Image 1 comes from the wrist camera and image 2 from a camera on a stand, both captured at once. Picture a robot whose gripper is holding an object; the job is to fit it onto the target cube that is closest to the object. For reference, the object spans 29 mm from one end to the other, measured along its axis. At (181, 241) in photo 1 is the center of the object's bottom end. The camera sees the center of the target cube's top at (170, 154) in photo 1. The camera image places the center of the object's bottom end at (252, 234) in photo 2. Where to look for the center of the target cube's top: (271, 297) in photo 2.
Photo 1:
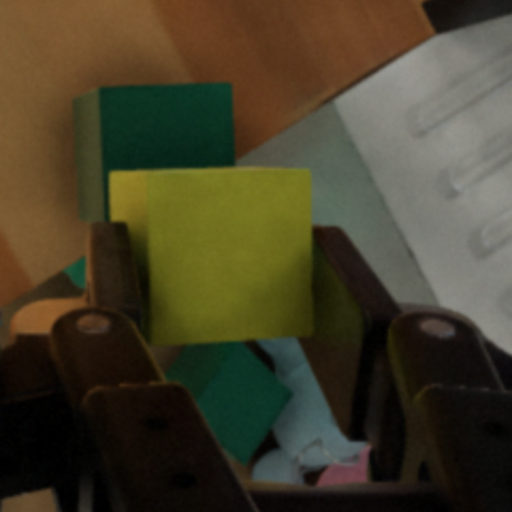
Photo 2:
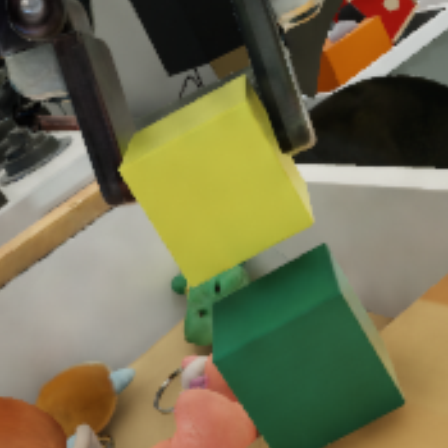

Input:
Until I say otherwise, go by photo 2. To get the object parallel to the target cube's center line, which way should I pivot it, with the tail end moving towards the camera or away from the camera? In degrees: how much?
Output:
towards, 1 degree
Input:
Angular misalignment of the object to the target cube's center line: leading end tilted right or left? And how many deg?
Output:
left, 1 degree
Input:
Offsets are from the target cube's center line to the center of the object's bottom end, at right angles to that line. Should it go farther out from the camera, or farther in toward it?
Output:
Farther in toward the camera, 17.1 mm.
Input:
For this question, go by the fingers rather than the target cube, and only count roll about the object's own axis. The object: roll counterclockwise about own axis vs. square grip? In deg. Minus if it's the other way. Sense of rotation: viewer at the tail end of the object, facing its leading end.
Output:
2
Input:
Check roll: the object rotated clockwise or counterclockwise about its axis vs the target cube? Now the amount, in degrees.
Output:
clockwise, 1 degree
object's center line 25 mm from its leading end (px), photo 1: (223, 254)
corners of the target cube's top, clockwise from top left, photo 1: (98, 85), (233, 80), (240, 220), (105, 229)
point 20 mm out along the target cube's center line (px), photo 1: (201, 151)
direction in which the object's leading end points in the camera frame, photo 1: [-0.20, -0.04, 0.98]
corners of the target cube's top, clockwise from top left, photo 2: (210, 303), (325, 240), (341, 291), (210, 362)
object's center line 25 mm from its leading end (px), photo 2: (195, 136)
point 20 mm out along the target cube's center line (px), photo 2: (222, 218)
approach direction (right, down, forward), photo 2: [0.48, 0.80, 0.36]
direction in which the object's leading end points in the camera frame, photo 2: [0.46, 0.82, 0.34]
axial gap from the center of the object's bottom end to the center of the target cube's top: 8.3 mm
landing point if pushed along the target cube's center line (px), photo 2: (271, 265)
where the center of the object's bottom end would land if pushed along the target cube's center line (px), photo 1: (169, 238)
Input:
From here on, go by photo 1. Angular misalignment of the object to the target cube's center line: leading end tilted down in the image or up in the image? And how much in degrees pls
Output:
up, 1 degree
